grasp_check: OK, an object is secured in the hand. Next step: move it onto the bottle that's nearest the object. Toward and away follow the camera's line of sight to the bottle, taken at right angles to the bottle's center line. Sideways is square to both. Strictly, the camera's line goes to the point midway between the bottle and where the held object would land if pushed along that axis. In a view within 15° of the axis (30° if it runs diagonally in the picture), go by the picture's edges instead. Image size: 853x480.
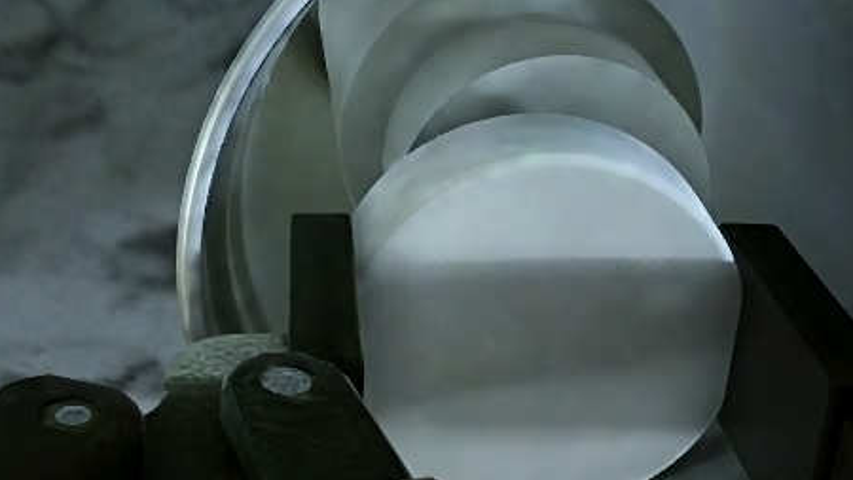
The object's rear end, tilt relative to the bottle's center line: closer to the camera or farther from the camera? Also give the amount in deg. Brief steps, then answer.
If it were straight, the object would be seen about 30° from end-on
It's seen about 29° from end-on
Its rear end leans 30 - 29 = 1° closer to the camera, so its leading end points farther from the camera
Answer: closer, 1°

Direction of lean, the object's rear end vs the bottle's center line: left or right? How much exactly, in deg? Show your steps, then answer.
Leading end at (521, 293)
10 mm back along its center line: (537, 333)
If it were straight, that would be at (537, 334)
The difference has a component of 0.2 px left
At about 8.79 px/mm, that's 0.2 / 8.79 = 0.0 mm
Its rear end leans asin(0.0 / 10) = 0° that way
Answer: 0°

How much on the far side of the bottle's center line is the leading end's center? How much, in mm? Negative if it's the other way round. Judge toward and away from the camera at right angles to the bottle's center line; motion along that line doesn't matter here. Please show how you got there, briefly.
Leading end at (521, 293), bottle at (552, 205)
Gap along the axis ≈ 13.1 mm
Pushed straight on, it lands at (503, 245)
Its miss has a component of 18.7 px farther from the camera
Scale that way ≈ 6.93 px/mm
Offset = 18.7 / 6.93 = 2.7 mm
Answer: 2.7

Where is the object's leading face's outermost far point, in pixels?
(588, 442)

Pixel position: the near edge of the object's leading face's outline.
(448, 128)

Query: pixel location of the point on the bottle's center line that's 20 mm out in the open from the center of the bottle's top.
(586, 276)
